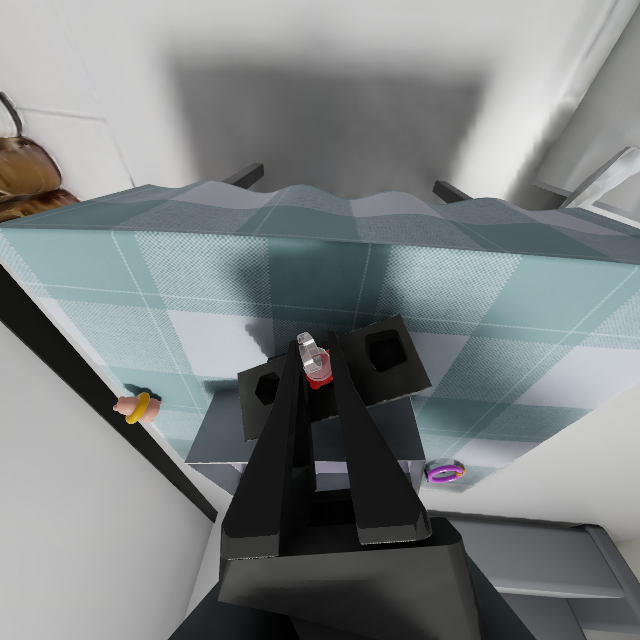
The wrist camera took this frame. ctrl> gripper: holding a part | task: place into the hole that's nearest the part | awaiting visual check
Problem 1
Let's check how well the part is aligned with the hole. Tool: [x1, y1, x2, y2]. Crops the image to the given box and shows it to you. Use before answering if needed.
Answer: [260, 310, 360, 410]
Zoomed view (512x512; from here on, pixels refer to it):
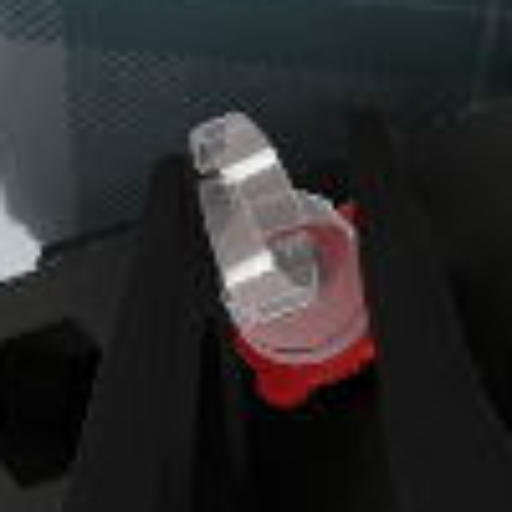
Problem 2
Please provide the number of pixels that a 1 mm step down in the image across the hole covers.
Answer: 8.8
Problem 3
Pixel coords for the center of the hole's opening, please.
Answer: (325,307)
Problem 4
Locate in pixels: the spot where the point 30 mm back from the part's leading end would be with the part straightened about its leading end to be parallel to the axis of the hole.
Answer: (214,258)
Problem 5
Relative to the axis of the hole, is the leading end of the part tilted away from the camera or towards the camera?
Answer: Towards
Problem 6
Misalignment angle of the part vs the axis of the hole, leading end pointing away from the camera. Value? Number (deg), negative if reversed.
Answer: -6
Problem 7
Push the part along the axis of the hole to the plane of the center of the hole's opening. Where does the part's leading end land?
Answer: (327,306)
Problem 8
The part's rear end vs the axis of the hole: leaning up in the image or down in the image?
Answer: Up
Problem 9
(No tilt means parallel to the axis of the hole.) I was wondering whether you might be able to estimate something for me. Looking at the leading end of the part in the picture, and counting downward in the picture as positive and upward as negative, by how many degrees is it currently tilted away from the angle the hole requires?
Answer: +14°
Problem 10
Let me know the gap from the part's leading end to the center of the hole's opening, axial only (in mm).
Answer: 3.3 mm
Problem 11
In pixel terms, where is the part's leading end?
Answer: (318,302)
